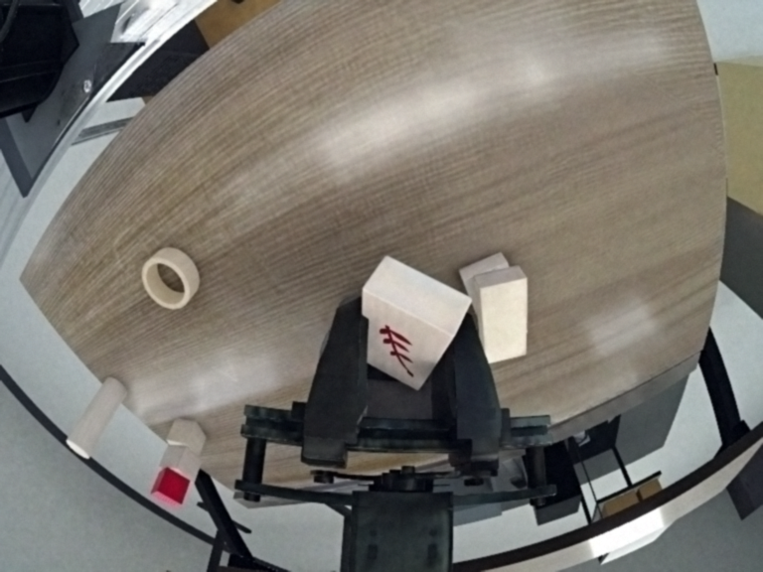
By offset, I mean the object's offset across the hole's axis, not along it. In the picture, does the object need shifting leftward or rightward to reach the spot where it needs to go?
It needs shifting leftward.

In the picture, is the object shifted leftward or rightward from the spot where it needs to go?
It's shifted rightward.

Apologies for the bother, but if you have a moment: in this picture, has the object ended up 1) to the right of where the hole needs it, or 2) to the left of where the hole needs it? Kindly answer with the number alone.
1

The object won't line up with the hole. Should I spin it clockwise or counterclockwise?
Spin it 27° counterclockwise.

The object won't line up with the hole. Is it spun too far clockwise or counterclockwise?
It's spun 27° too far clockwise.

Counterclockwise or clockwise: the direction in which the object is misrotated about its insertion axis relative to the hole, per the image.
clockwise

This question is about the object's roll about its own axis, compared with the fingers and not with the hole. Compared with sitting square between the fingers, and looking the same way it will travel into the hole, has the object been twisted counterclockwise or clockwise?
clockwise
